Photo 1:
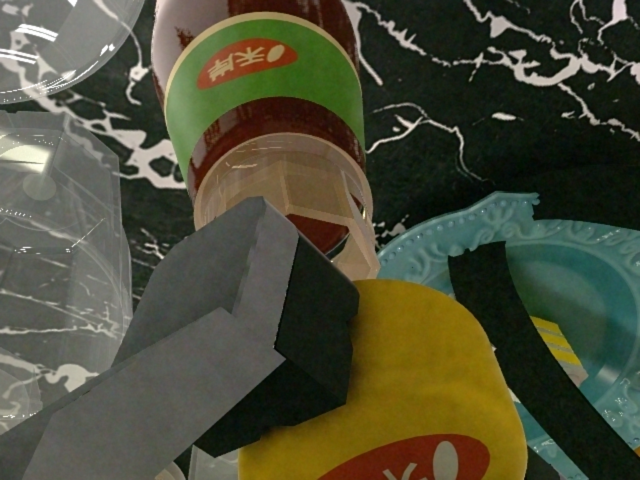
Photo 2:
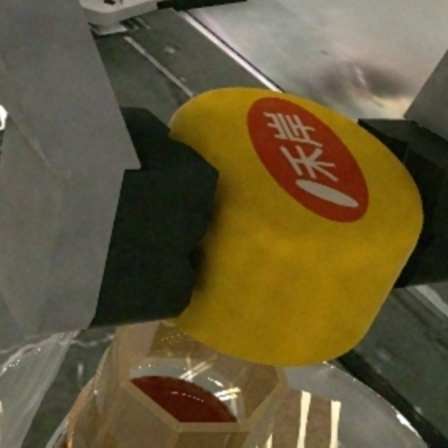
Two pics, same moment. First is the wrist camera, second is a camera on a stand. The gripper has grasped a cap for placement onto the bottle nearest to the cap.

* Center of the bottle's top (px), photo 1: [296, 277]
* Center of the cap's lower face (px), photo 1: [367, 380]
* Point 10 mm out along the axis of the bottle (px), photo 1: [304, 319]
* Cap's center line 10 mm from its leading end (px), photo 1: [378, 441]
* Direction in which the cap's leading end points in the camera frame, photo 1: [-0.06, -0.53, 0.85]
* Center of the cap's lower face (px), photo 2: [254, 266]
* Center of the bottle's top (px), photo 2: [203, 356]
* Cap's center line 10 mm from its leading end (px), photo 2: [284, 202]
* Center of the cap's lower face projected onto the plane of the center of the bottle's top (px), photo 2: [199, 393]
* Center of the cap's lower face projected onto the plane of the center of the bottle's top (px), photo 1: [336, 266]

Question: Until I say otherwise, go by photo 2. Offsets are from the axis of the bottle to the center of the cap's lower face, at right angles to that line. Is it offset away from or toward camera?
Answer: Toward

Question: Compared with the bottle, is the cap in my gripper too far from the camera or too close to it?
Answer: It's too close to the camera.

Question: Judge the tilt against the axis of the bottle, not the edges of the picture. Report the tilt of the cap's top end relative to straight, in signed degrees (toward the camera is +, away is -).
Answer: -4.1°

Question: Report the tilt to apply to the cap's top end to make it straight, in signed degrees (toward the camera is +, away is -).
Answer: +4.1°
